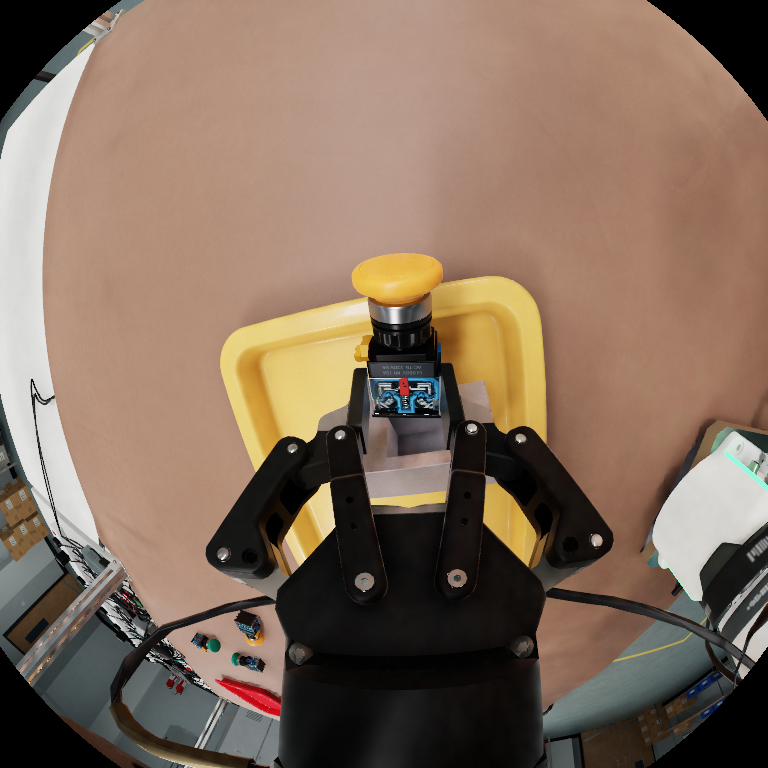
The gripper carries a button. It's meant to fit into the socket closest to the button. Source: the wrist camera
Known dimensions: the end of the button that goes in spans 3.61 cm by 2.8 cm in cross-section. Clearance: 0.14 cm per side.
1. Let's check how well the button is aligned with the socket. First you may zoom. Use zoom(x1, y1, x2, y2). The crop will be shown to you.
zoom(230, 300, 510, 580)
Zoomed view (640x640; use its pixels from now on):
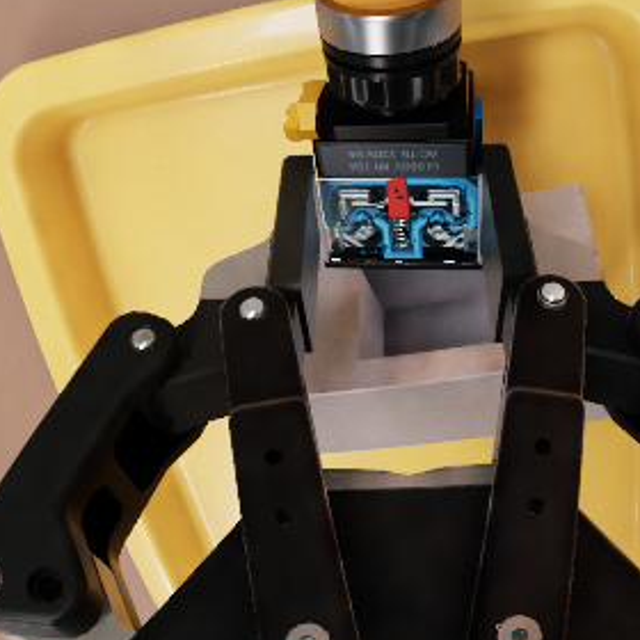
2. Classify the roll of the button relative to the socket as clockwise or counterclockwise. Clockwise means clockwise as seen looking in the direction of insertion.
clockwise
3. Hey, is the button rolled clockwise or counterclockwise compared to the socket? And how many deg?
5 degrees clockwise
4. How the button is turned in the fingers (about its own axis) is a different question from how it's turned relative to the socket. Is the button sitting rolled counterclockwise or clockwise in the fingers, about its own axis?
clockwise
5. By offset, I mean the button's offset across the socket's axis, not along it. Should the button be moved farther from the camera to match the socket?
No
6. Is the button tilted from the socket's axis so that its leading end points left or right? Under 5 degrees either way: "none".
left
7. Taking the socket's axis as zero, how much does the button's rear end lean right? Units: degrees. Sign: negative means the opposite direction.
13
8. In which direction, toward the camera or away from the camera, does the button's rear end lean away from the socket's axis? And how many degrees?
8 degrees away
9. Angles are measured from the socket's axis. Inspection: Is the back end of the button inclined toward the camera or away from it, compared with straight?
The back end is inclined 8° away from the camera.
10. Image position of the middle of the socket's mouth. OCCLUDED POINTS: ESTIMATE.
(426, 301)
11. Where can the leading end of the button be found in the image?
(407, 228)
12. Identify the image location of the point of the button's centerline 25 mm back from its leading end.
(401, 145)
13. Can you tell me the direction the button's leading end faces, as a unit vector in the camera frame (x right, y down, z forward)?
[0.11, 0.76, 0.64]
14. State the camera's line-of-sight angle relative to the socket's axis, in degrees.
32
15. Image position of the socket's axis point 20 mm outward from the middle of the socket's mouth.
(410, 262)
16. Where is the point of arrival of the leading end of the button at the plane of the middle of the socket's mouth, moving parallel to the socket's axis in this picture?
(432, 290)
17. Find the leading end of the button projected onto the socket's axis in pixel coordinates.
(400, 240)
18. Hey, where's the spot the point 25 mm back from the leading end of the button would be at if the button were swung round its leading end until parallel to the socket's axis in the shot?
(380, 162)
